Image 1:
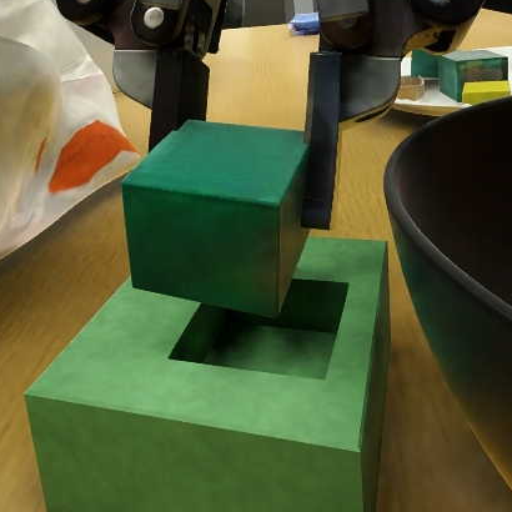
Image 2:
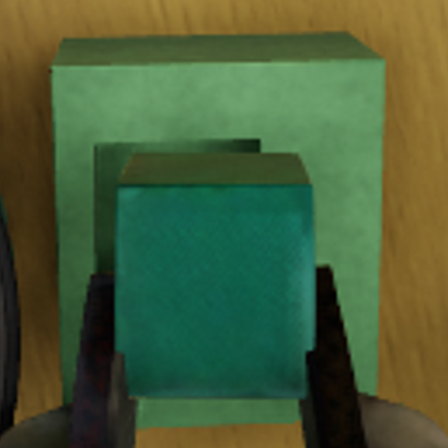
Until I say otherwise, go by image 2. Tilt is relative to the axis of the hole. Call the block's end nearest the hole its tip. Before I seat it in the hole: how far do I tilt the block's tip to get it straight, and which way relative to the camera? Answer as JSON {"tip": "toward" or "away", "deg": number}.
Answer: {"tip": "toward", "deg": 6}

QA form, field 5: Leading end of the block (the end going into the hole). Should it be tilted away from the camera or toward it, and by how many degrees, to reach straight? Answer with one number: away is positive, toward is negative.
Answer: -6°

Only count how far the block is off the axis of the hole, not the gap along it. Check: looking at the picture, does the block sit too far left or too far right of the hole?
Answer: Too far right

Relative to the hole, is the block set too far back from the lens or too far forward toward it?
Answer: Too far forward toward the lens, 2.8 mm.

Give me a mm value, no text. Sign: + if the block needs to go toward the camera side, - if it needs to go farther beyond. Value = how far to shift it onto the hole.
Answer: -2.8

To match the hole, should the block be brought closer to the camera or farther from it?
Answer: Farther

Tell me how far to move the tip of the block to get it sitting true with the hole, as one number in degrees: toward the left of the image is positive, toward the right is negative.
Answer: 6°

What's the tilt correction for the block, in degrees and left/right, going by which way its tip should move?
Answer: 6° left

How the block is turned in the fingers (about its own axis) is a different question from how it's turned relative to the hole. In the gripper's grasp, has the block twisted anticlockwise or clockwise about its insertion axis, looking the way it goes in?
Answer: Clockwise

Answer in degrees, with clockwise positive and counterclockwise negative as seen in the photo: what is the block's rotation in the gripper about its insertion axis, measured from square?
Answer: +3°

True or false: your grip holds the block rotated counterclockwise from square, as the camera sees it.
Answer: False
